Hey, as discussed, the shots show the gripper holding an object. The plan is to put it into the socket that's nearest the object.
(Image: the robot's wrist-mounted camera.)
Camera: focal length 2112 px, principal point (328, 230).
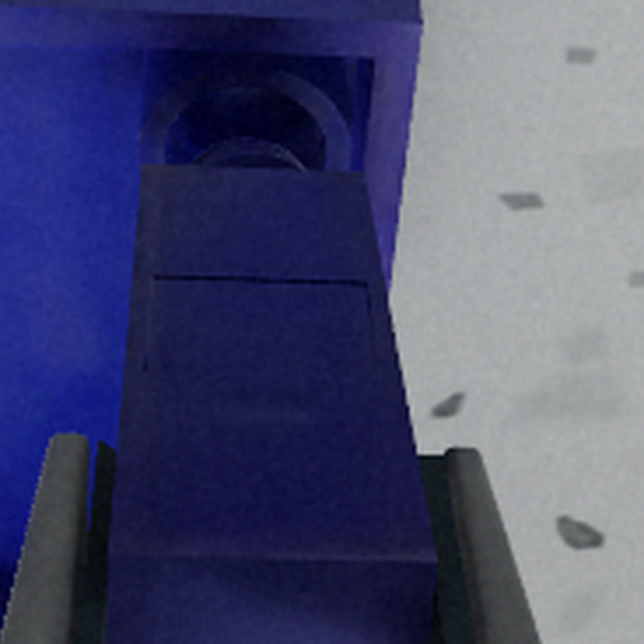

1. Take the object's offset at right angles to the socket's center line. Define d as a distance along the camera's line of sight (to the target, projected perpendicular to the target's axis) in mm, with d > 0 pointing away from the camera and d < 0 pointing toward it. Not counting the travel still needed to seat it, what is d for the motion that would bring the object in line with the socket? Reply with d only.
2
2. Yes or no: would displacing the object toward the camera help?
No
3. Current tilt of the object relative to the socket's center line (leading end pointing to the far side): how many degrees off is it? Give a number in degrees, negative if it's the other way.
17
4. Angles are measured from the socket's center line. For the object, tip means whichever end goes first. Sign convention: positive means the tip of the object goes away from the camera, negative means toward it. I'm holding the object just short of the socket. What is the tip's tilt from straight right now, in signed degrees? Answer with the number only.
17
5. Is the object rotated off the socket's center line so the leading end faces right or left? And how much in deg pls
left, 1 degree
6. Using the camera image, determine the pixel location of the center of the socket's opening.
(245, 153)
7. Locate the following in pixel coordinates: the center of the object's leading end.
(245, 200)
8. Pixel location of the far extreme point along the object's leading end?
(246, 265)
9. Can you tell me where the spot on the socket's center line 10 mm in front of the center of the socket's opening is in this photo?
(245, 194)
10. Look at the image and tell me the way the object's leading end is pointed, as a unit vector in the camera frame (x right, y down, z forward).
[-0.05, -0.38, 0.92]
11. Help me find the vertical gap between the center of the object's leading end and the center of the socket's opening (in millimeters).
14 mm
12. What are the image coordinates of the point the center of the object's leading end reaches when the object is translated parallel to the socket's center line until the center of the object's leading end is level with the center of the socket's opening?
(244, 142)
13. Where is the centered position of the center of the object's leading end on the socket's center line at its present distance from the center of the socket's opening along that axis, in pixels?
(245, 212)
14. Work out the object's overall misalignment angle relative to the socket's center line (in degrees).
17 degrees
